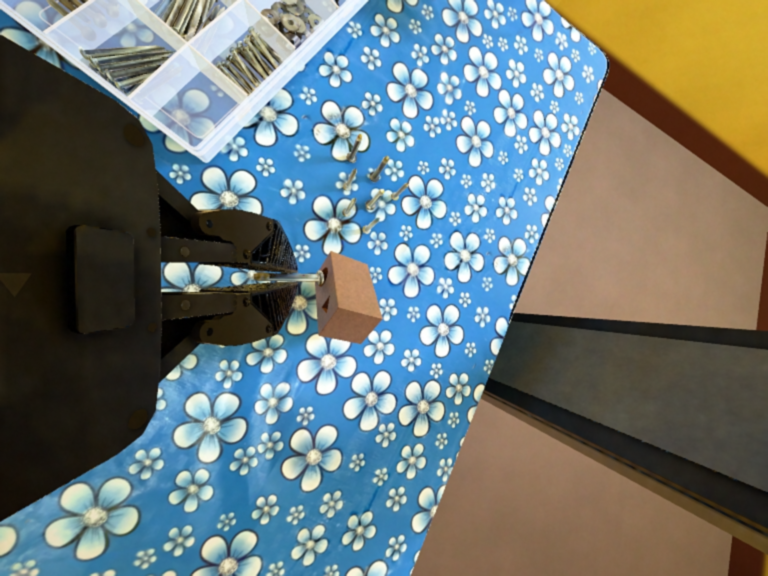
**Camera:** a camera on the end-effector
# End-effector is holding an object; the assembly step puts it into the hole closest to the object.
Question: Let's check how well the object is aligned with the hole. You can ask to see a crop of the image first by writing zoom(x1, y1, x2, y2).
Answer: zoom(240, 210, 340, 310)
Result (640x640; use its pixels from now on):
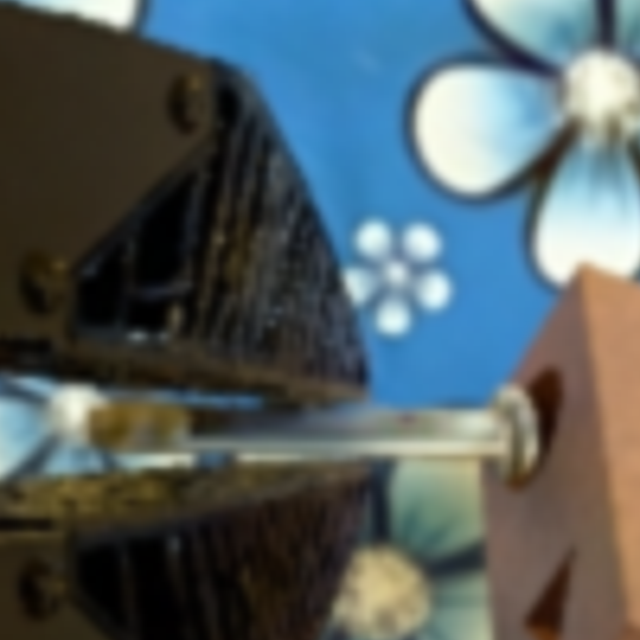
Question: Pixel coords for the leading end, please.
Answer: x=528, y=436
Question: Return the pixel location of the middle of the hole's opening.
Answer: x=532, y=428
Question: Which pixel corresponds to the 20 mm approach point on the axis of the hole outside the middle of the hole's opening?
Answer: x=375, y=379
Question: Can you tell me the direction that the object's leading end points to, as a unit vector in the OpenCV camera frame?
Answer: [0.83, 0.00, 0.55]
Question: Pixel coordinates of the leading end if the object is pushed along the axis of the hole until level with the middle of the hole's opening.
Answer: x=552, y=443
